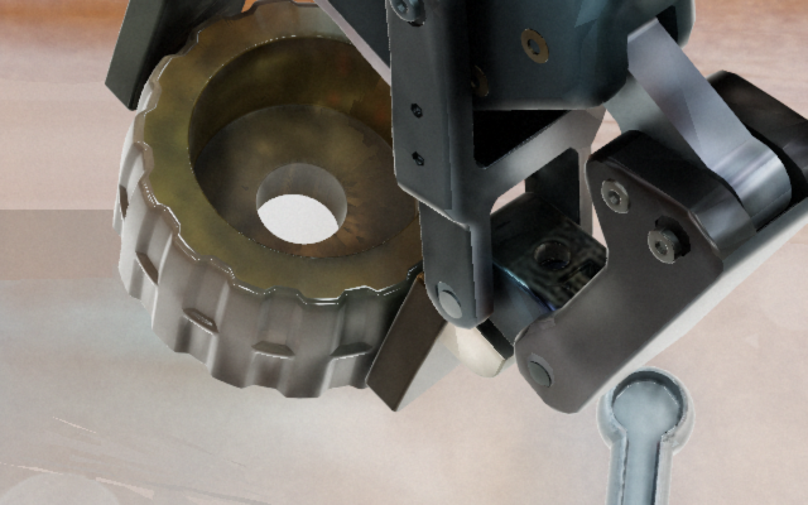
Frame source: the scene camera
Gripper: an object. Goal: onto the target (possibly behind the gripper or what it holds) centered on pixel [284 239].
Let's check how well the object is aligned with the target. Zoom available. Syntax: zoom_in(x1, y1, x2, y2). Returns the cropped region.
zoom_in(160, 15, 650, 505)
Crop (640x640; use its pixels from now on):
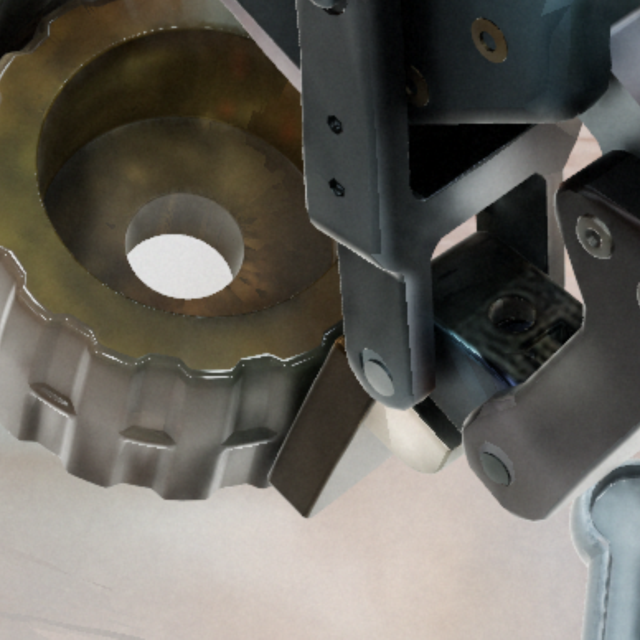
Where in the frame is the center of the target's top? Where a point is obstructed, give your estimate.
(162, 293)
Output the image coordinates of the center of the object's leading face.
(175, 289)
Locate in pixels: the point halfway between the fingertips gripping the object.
(156, 282)
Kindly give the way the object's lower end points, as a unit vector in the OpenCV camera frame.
[-0.13, 0.46, 0.88]
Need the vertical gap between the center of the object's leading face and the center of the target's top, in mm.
6 mm
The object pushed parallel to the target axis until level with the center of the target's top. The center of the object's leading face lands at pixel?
(174, 307)
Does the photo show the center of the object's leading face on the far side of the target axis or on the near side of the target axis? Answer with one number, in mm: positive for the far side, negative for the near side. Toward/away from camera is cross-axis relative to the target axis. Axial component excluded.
-2
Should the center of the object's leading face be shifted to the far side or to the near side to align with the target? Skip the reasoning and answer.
far side
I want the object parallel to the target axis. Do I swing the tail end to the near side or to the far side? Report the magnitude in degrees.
near side, 3 degrees
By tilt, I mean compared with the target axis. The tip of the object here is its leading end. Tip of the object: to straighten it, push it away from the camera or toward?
Away
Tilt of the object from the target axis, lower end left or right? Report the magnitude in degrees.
left, 5 degrees
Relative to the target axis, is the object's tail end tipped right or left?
right
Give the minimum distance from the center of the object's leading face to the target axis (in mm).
3 mm
